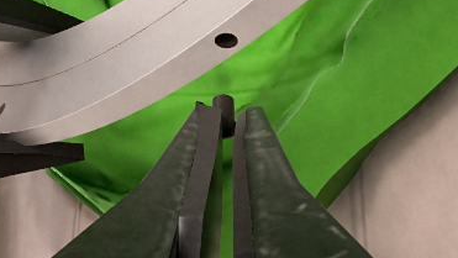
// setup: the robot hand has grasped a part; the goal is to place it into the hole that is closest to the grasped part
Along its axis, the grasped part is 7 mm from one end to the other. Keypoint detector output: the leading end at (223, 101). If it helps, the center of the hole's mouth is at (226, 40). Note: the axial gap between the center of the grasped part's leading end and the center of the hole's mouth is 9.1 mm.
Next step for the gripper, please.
Swing the part's rear end 3.5° to the left, pivoting on its leading end. Move the part 6.6 mm toward the viewer. Then push it straight in.
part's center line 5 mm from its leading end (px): (223, 123)
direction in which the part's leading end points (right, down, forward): [-0.04, -0.66, 0.75]
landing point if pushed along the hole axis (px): (224, 63)
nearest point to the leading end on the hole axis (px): (224, 79)
